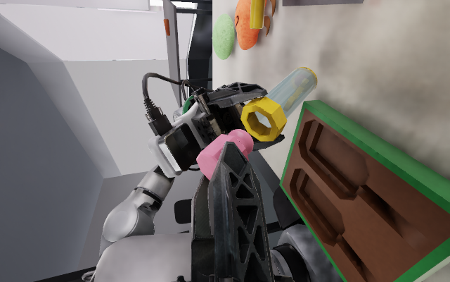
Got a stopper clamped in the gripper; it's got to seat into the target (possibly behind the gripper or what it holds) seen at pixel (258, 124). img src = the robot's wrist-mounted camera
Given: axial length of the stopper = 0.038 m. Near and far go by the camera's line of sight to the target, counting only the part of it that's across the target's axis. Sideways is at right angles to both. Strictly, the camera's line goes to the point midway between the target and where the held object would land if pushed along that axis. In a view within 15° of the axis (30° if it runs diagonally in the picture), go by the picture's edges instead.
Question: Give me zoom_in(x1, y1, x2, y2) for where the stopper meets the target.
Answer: zoom_in(200, 80, 310, 190)
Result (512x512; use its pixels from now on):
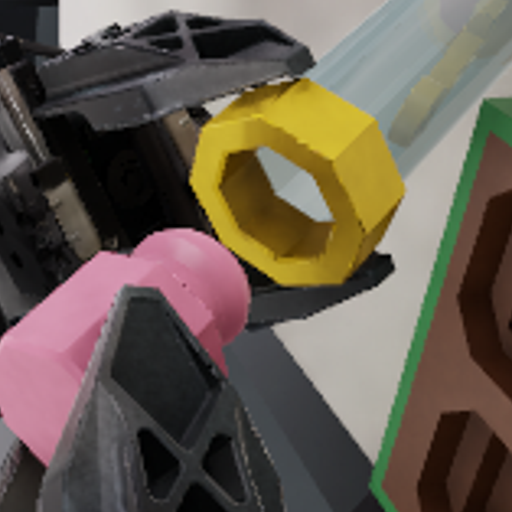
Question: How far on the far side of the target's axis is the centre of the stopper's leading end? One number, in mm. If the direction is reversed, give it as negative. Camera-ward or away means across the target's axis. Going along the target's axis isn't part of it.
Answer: -2
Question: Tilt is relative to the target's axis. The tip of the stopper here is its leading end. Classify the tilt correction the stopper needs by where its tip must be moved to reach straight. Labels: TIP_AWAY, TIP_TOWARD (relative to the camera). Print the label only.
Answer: TIP_TOWARD
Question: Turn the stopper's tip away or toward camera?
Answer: toward
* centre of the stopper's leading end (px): (202, 276)
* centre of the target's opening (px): (271, 207)
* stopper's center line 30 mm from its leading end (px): (90, 387)
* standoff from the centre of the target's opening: 22 mm
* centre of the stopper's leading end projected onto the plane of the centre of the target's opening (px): (276, 203)
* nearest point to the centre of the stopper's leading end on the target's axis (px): (197, 279)
